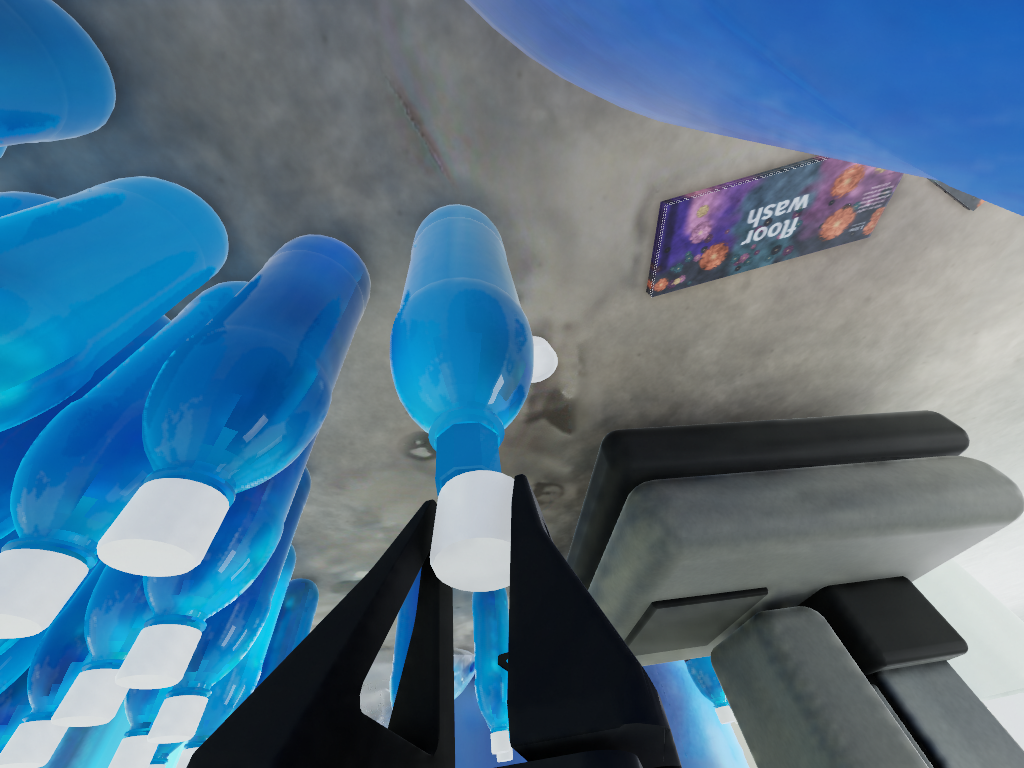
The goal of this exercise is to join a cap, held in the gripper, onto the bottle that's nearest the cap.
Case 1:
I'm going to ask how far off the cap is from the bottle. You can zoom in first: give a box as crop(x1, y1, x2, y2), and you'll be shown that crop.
crop(410, 440, 570, 600)
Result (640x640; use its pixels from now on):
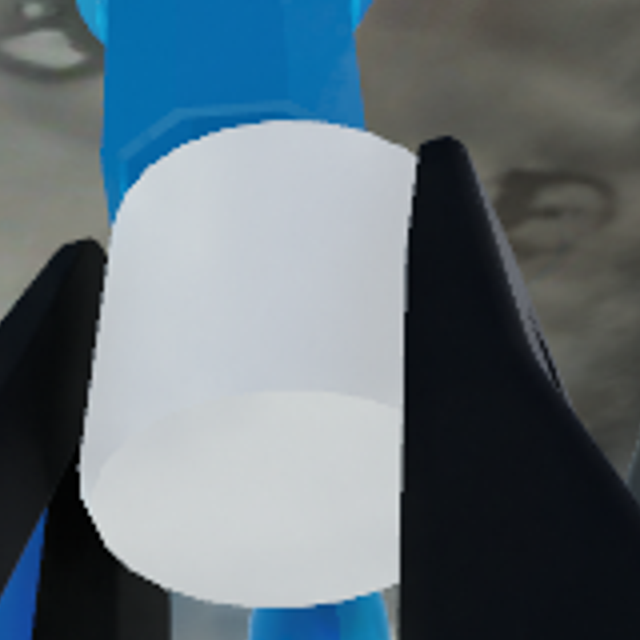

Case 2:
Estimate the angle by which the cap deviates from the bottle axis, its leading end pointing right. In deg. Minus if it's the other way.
4

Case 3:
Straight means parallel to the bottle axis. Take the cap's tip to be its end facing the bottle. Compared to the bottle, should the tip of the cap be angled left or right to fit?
Left.

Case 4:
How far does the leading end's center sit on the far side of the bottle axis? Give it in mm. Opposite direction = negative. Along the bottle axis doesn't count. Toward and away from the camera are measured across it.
0

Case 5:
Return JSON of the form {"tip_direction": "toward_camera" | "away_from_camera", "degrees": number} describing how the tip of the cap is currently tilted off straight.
{"tip_direction": "away_from_camera", "degrees": 7}

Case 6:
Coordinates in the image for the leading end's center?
(289, 244)

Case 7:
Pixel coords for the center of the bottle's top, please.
(237, 185)

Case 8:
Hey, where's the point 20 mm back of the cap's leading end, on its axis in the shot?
(285, 456)

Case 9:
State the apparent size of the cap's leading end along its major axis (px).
350 px

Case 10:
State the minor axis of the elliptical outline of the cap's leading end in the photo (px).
232 px

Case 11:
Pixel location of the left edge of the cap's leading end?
(112, 250)

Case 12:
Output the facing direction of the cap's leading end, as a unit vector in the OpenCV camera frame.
[-0.05, -0.54, 0.84]

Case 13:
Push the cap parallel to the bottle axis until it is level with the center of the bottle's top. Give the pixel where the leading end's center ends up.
(284, 178)
